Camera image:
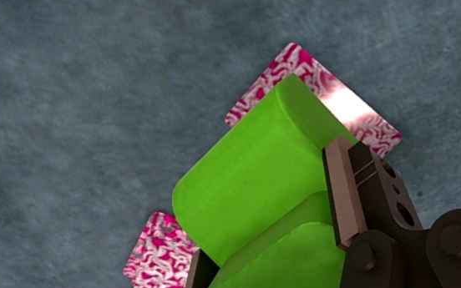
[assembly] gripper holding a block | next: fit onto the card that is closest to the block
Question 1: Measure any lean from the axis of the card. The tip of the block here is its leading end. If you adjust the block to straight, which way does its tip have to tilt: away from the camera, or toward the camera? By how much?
Toward the camera, 12 degrees
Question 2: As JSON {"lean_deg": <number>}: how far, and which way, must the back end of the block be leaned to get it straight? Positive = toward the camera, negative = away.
{"lean_deg": -12}
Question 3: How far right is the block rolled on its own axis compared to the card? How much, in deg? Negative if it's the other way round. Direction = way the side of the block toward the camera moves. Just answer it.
3
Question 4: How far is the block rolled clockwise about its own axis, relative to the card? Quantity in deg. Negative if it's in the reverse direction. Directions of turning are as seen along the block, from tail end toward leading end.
3
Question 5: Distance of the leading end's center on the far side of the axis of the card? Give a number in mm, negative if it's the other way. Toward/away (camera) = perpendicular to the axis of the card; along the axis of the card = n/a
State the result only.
-6.9
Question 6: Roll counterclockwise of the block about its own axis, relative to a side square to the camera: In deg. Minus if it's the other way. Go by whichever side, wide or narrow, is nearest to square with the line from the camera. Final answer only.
-19
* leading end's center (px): (295, 172)
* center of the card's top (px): (316, 129)
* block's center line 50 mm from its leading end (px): (254, 247)
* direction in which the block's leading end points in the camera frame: [0.24, -0.29, 0.93]
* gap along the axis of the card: 45.6 mm
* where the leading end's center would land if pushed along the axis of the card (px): (287, 125)
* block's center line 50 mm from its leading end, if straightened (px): (311, 266)
